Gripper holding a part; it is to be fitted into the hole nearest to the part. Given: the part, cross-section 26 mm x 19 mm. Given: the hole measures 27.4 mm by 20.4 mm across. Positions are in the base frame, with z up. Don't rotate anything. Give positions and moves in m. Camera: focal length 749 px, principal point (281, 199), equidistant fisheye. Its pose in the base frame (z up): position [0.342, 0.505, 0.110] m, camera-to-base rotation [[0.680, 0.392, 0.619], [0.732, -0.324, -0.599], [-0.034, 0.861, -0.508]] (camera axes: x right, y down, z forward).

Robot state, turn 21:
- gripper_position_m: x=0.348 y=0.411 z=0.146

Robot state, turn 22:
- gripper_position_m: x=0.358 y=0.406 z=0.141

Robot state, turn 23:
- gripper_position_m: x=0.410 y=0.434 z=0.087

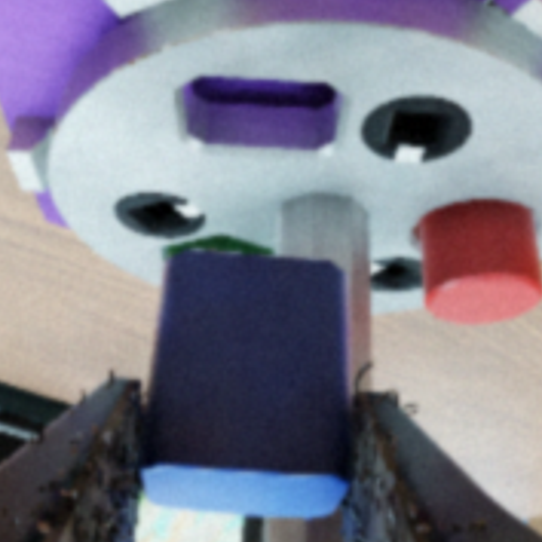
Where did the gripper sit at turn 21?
x=0.348 y=0.411 z=0.146
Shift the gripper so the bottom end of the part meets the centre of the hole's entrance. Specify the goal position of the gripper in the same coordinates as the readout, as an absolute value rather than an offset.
x=0.412 y=0.431 z=0.054
